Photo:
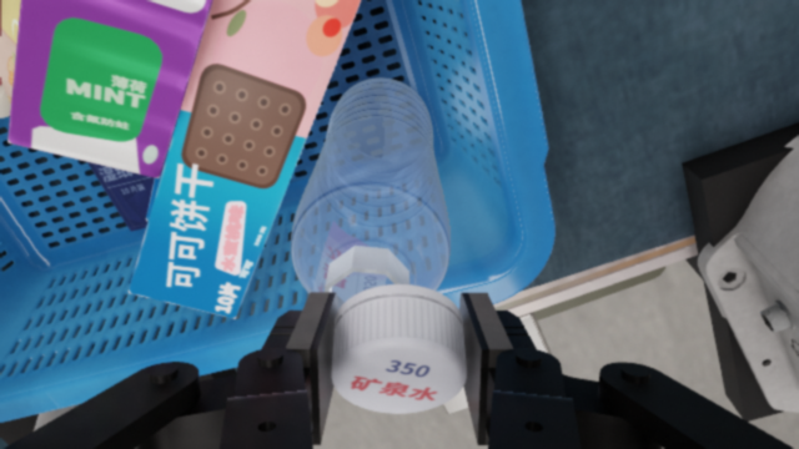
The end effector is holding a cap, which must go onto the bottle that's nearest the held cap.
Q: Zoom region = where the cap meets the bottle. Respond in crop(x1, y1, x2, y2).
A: crop(240, 149, 540, 449)
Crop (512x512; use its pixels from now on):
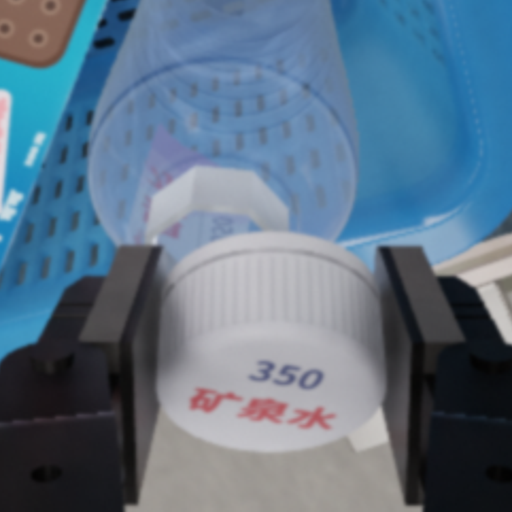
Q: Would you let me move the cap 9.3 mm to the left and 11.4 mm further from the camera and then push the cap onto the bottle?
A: Not yet. Swing the cap's rear end 17° nearer to the camera, pivoting on its leading end. Then make that move, and slide it straight on.
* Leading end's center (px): x=270, y=299
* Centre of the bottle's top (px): x=215, y=266
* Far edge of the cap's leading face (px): x=265, y=360
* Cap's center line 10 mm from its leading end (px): x=271, y=356
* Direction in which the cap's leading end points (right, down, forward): [-0.01, -0.70, 0.72]
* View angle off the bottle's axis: 35°
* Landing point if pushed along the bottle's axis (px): x=270, y=214
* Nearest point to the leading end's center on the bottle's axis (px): x=208, y=356
